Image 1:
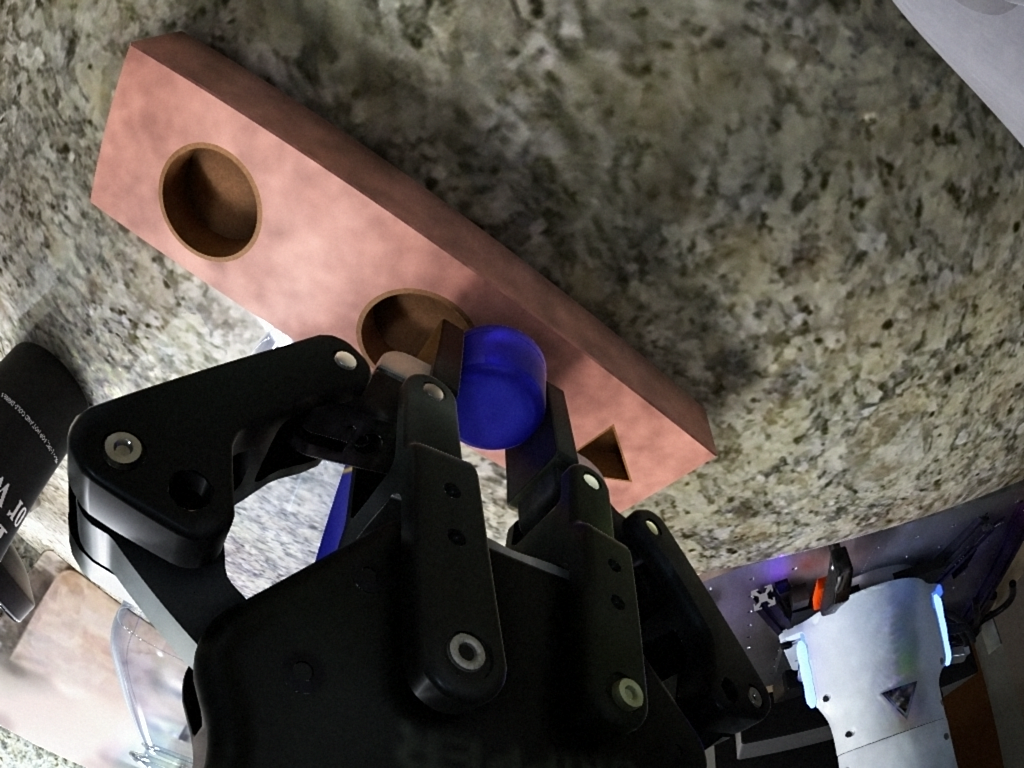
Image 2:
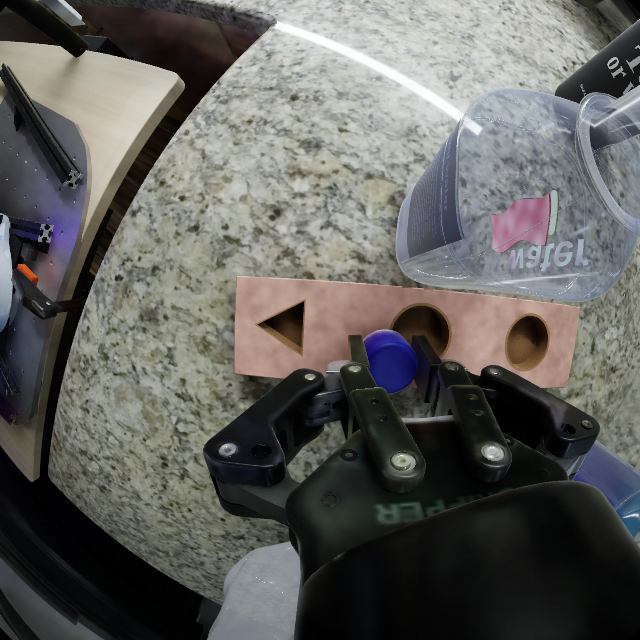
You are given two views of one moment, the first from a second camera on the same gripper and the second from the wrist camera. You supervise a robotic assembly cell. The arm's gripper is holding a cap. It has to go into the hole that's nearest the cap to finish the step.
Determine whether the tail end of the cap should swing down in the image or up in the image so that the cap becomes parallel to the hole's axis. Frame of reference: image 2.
up
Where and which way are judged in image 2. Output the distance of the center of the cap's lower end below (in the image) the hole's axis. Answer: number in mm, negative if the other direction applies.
+10.2
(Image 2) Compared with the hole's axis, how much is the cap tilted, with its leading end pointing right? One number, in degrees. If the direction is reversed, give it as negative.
-3
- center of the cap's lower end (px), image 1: [494, 369]
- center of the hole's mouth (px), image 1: [416, 343]
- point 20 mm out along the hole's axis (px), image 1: [401, 386]
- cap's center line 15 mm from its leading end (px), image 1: [490, 398]
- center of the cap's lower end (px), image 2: [383, 355]
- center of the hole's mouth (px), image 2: [420, 336]
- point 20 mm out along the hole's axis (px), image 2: [430, 342]
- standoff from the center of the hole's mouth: 4.6 mm
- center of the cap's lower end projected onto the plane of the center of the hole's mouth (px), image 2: [382, 353]
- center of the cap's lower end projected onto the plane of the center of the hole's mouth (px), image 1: [496, 360]
